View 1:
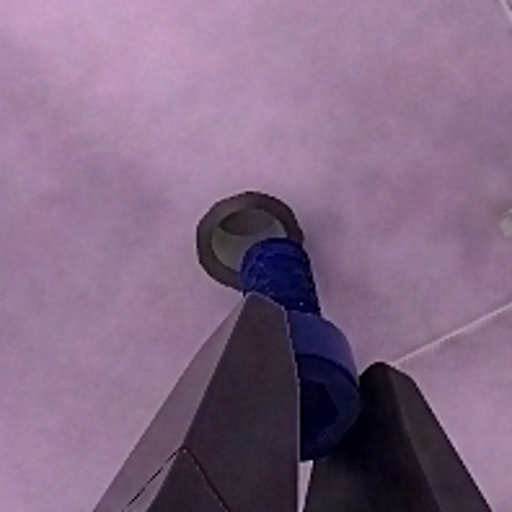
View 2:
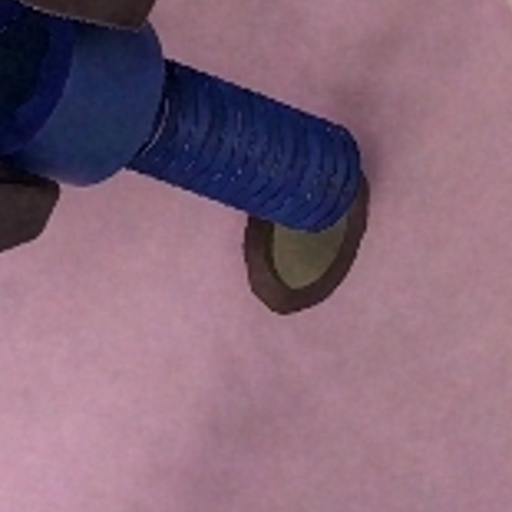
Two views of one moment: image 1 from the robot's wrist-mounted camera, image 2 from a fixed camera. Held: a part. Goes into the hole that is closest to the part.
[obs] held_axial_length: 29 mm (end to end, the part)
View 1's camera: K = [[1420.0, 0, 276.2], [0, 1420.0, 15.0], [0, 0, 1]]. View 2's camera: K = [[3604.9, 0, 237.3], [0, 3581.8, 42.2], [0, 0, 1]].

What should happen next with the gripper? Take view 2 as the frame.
Move the part 3.8 mm down in the image and 1.2 mm farther from the camera. Then push it straight in.
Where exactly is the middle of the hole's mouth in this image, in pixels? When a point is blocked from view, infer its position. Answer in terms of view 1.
(249, 242)
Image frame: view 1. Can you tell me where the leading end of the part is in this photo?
(275, 265)
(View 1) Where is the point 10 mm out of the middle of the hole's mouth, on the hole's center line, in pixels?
(253, 285)
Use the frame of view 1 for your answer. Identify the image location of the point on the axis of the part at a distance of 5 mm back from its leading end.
(278, 287)
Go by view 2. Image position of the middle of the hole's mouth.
(304, 228)
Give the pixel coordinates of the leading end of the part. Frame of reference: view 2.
(321, 178)
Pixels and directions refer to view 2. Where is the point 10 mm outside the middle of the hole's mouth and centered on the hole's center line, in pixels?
(200, 194)
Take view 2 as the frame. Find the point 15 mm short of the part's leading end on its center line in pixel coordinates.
(163, 124)
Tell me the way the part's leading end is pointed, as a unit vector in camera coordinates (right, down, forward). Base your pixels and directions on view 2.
[0.74, 0.28, 0.61]
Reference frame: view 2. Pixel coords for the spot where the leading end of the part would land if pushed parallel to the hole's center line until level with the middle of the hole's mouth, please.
(331, 182)
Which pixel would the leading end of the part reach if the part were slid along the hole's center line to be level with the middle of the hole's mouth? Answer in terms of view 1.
(274, 261)
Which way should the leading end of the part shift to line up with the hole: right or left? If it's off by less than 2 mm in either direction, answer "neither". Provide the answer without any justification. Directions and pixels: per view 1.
left
